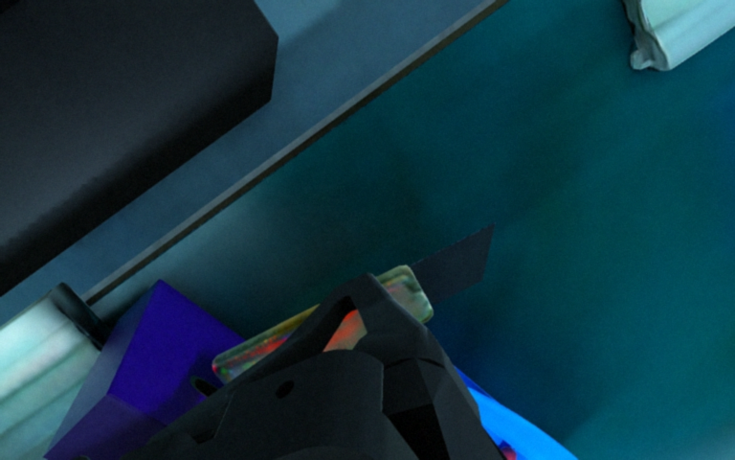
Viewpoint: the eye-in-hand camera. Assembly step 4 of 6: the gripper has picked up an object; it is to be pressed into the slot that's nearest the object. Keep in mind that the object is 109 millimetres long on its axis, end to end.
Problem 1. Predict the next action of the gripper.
Swing the object's tail end 17.1° up in the image and 2.7° away from the camera, pivoting on its leading end. Shift the object 2.6 mm down in the image and 0.8 mm toward the camera. Then push it straight in.
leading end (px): [229, 384]
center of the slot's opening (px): [223, 399]
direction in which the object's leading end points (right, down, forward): [-0.89, 0.46, 0.10]
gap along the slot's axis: 5.1 mm
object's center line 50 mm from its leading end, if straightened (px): [328, 287]
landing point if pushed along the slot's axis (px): [219, 393]
